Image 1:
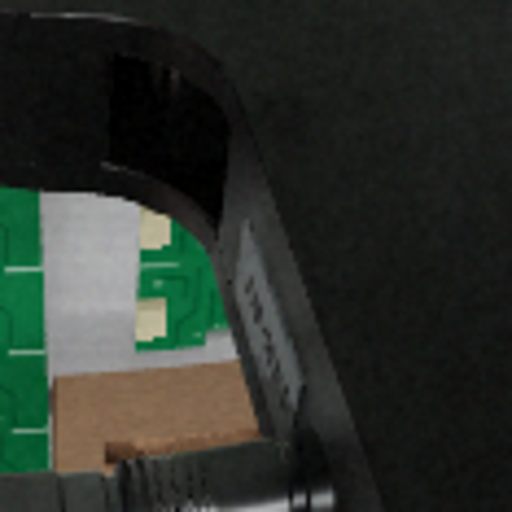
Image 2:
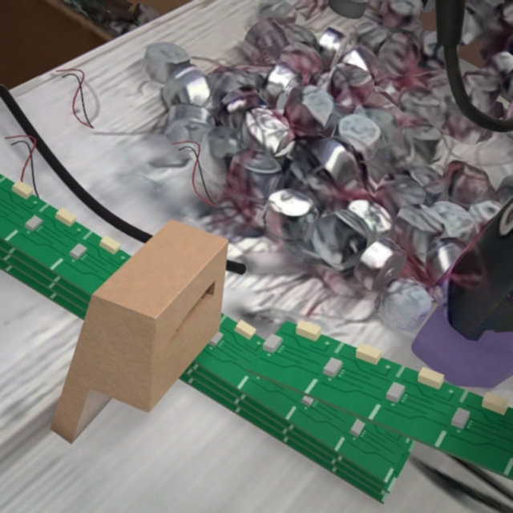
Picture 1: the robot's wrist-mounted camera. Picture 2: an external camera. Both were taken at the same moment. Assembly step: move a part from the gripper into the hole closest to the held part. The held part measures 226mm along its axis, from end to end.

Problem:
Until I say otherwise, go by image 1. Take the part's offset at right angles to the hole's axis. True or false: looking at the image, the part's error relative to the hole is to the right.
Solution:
True

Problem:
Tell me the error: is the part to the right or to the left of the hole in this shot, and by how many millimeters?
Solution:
To the right, 3.9 millimeters

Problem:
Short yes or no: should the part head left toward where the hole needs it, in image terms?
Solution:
Yes

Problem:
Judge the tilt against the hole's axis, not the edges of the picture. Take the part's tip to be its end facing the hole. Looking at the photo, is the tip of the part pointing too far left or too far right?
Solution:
It's pointing too far left.

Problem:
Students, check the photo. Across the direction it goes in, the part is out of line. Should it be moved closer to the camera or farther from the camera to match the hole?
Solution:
Farther

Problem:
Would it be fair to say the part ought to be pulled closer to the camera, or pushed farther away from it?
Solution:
pushed

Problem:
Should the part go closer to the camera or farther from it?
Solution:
Farther
